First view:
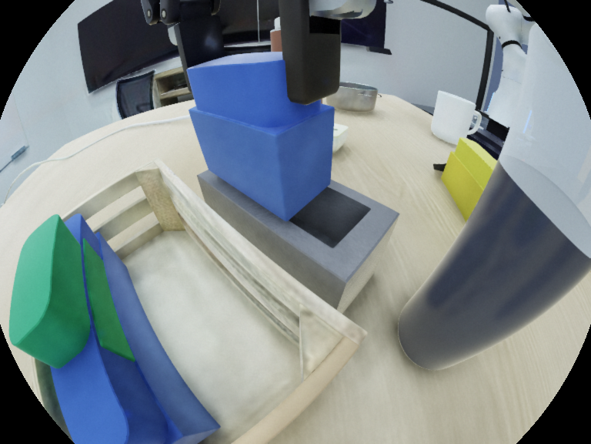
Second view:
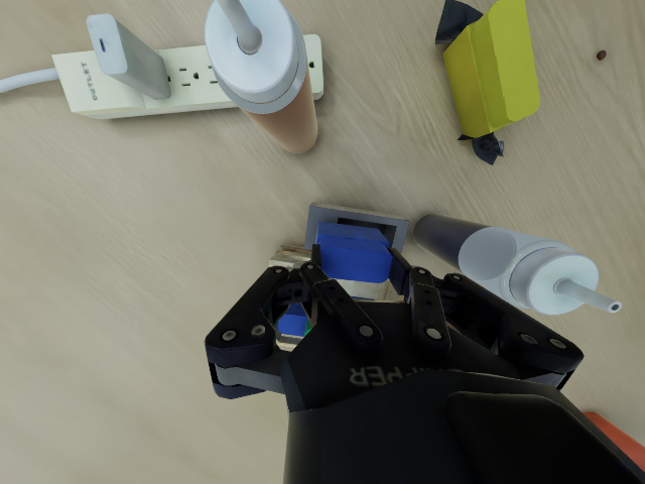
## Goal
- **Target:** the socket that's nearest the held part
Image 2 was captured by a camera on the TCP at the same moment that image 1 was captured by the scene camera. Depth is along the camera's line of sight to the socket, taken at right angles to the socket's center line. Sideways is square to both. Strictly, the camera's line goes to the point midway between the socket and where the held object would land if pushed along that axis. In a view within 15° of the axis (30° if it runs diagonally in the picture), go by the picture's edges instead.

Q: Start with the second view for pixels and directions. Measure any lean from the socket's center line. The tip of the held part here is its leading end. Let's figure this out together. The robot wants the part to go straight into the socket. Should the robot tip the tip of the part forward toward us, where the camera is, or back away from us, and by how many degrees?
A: Back away from us, 7 degrees.
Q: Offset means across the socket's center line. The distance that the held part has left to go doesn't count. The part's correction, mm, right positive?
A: 19 mm
